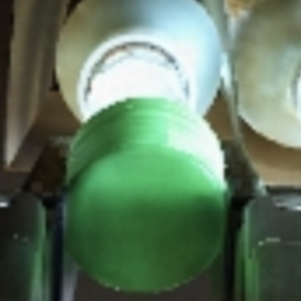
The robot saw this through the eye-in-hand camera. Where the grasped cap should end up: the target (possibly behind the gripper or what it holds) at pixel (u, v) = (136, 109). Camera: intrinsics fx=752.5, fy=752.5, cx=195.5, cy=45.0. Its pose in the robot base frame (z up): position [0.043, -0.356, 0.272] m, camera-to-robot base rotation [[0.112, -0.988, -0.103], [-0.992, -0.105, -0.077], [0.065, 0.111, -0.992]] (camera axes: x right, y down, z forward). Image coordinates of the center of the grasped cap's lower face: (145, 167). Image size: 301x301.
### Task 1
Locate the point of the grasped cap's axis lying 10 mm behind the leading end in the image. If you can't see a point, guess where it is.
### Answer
(145, 197)
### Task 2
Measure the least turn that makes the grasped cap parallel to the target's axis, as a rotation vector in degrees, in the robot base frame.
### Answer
[-1, 12, 0]
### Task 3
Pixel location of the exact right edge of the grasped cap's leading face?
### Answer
(222, 166)
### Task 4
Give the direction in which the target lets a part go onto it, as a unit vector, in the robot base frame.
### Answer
[0.00, 0.00, -1.00]
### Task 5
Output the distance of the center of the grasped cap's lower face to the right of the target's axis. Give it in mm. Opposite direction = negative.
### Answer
1.7
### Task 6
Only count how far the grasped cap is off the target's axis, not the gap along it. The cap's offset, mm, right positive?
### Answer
1.7 mm
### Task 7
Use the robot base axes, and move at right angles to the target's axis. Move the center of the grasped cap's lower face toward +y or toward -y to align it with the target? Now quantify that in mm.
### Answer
2.3 mm +y
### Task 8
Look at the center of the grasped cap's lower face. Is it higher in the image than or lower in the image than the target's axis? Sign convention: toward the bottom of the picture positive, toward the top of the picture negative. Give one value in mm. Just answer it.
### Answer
5.3
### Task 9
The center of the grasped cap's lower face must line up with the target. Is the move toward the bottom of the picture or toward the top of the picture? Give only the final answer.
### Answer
Up
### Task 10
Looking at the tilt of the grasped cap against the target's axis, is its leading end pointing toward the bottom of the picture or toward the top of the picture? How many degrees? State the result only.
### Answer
12° up
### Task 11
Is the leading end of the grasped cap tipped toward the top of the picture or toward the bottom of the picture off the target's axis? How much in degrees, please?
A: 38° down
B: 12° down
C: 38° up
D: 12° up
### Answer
D
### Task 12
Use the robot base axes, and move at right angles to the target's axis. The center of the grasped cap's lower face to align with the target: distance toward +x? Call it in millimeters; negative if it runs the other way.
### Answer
5.1
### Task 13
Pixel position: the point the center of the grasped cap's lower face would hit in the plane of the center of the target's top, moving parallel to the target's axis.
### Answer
(145, 135)
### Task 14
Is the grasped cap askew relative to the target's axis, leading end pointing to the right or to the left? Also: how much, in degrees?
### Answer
1° right
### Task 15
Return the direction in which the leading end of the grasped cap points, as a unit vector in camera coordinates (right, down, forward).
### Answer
[-0.05, -0.31, 0.95]
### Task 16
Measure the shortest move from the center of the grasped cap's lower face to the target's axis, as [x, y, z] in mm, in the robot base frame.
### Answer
[5.1, 2.3, 0.0]
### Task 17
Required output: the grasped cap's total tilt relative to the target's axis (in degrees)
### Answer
12
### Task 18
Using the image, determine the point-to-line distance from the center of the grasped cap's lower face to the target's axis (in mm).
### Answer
5.6
